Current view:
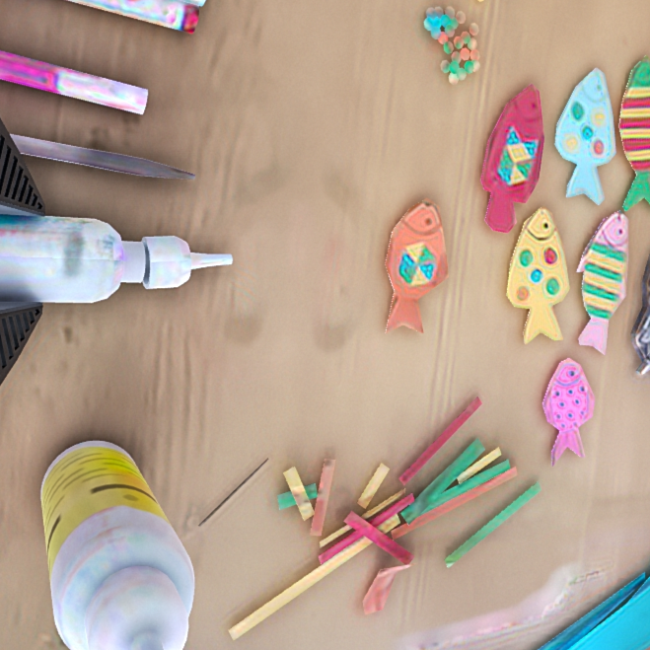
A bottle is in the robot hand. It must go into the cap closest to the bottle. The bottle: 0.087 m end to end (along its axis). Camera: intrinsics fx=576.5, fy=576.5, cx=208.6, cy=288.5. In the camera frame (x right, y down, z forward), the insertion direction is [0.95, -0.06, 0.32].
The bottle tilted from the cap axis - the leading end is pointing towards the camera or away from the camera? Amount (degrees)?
1° away

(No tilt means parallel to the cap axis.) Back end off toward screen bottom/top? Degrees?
Toward screen top, 4°

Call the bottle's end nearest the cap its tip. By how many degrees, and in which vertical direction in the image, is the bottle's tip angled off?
4° down
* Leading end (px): [140, 262]
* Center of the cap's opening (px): [145, 262]
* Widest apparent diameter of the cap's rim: 44 px
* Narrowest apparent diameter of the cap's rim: 9 px
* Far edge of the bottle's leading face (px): [136, 262]
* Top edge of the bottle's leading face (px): [141, 241]
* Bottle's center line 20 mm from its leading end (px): [87, 260]
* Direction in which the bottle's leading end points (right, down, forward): [0.94, 0.01, 0.34]
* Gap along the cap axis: 0.17 cm
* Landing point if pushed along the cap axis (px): [145, 262]
